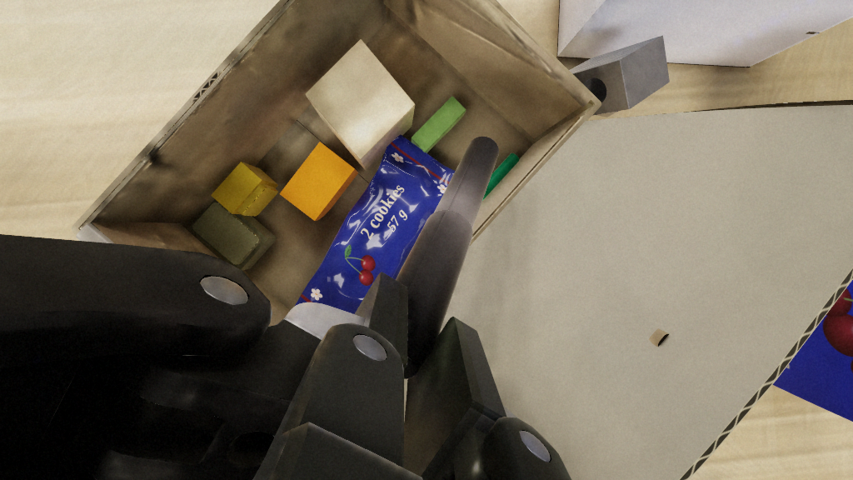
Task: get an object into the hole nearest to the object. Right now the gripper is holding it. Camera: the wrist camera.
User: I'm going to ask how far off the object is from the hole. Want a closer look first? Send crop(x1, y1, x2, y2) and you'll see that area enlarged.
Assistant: crop(360, 0, 710, 350)
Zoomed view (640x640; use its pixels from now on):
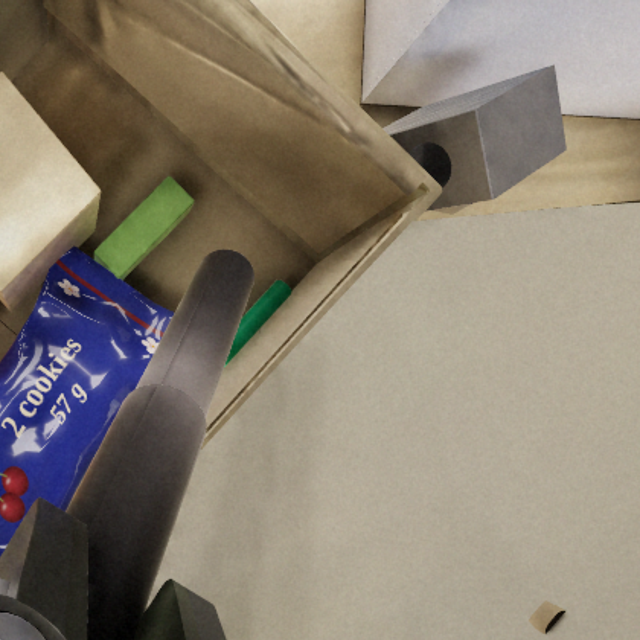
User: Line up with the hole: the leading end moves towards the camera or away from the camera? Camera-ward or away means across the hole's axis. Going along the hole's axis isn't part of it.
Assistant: away
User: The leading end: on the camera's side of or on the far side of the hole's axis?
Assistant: camera's side
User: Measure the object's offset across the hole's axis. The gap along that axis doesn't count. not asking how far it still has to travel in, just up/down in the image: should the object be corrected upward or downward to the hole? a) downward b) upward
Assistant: a
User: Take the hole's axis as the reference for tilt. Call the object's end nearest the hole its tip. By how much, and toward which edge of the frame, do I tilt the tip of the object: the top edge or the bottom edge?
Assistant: 16° toward the bottom edge
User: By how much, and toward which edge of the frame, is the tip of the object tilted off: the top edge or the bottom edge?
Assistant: 16° toward the top edge
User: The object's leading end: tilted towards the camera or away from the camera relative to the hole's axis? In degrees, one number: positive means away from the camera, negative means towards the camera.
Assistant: 29
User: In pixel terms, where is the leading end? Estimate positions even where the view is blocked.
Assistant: (226, 275)
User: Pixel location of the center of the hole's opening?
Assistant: (427, 168)
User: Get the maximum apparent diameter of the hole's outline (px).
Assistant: 51 px
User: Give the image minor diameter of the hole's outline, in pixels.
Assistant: 46 px
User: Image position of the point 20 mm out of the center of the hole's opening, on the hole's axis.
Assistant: (391, 189)
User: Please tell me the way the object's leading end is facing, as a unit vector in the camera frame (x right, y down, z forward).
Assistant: [0.30, -0.61, 0.74]
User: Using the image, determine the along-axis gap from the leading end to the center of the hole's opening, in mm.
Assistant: 100 mm
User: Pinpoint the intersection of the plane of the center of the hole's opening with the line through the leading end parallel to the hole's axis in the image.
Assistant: (444, 146)
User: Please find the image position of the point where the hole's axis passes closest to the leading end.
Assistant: (215, 296)
